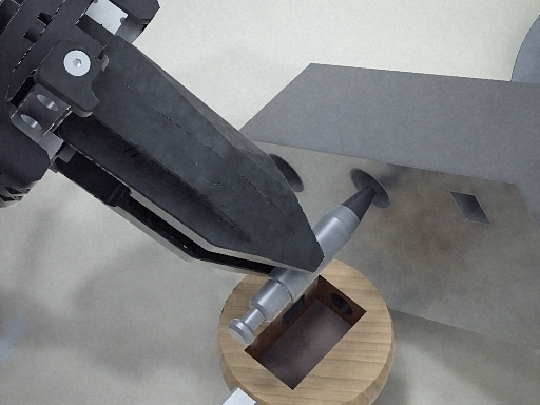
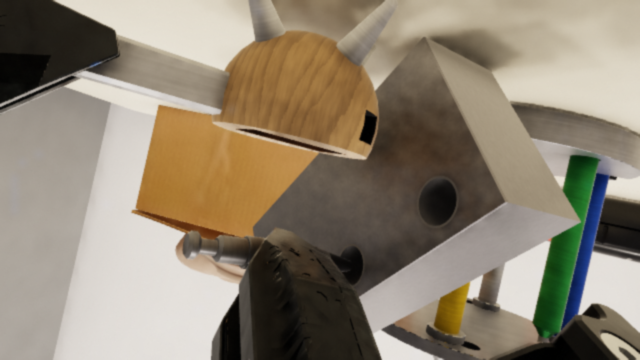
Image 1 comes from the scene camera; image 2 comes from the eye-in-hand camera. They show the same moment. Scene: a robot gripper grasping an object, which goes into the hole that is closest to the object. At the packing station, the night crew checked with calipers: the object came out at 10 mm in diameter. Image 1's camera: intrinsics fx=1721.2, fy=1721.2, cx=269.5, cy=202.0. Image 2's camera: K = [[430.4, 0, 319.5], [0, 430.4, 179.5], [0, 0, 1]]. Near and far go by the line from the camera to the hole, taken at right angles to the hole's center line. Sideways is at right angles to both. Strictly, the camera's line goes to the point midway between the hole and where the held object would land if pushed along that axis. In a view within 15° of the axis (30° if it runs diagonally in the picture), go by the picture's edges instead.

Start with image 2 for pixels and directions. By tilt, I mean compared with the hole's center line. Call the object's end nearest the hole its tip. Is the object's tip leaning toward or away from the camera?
It's leaning toward the camera.
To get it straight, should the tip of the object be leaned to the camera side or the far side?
Lean it 2.0° to the far side.
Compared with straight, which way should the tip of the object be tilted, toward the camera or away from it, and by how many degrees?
Away from the camera, 2.0°
